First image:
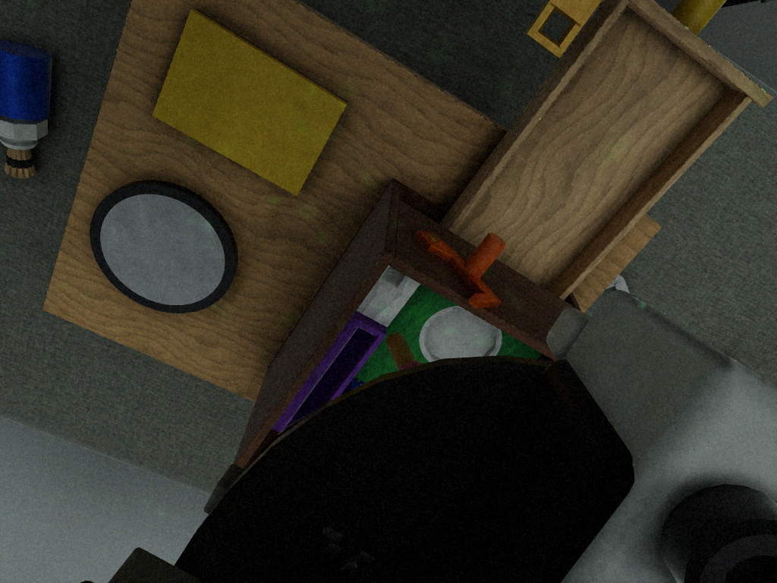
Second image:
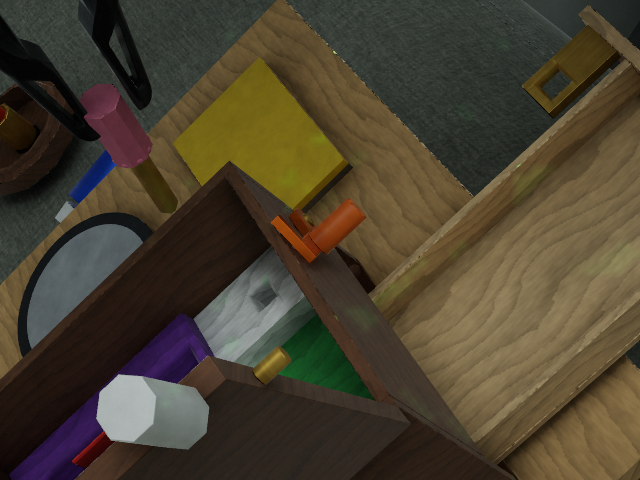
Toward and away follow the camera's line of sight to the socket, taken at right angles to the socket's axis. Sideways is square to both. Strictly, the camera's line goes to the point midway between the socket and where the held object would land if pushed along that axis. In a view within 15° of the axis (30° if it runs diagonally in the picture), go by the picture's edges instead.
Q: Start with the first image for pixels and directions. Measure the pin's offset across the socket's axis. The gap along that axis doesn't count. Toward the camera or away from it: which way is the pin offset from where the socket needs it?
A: Toward
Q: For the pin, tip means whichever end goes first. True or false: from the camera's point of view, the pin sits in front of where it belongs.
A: True
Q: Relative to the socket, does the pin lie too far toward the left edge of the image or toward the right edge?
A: It lies too far toward the right edge.
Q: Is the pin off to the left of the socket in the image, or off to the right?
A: It's off to the right.
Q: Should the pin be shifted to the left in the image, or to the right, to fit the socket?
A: It should be shifted to the left.
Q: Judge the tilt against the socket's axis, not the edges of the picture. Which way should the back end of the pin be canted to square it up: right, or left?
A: It should be canted left.
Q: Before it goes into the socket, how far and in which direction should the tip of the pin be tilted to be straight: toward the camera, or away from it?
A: 11° toward the camera
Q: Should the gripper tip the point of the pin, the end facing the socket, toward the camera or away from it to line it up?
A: Toward the camera
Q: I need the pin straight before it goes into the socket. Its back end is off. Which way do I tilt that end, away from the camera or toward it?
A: Away from the camera.
